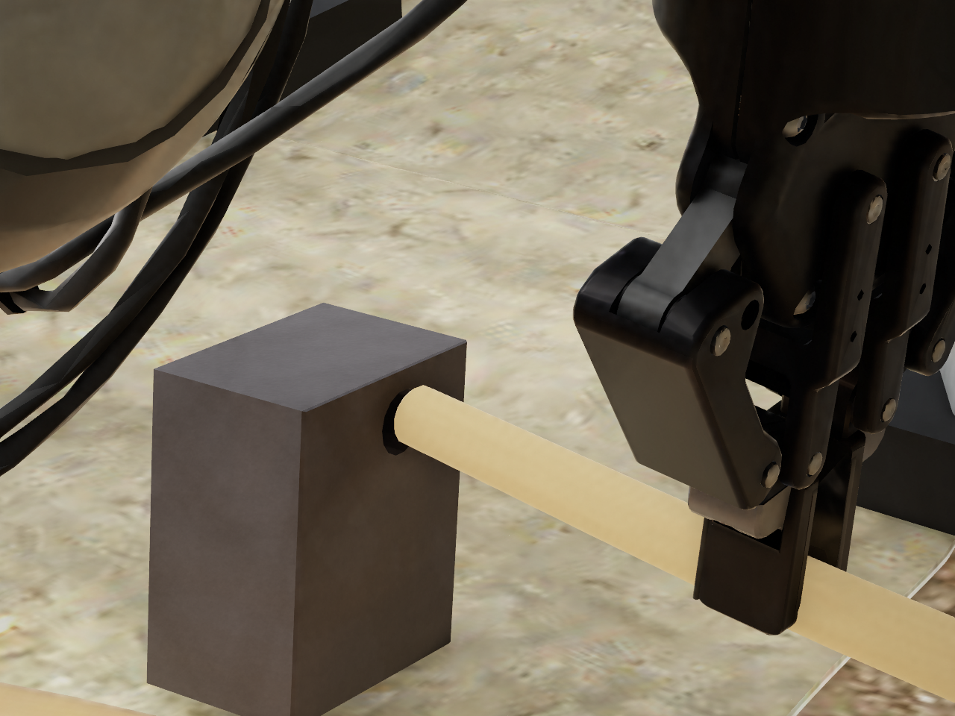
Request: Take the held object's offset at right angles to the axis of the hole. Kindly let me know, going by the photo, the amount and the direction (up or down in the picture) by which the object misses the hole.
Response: Up, 2.5 mm

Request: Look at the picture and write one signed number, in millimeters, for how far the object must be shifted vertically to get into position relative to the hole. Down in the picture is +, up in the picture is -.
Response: +2.5 mm

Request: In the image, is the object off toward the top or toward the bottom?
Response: Top

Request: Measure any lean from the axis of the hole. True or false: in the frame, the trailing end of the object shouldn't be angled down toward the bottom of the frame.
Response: True

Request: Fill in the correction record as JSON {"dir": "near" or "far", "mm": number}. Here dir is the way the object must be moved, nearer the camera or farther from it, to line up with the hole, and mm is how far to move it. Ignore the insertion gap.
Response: {"dir": "far", "mm": 2.7}
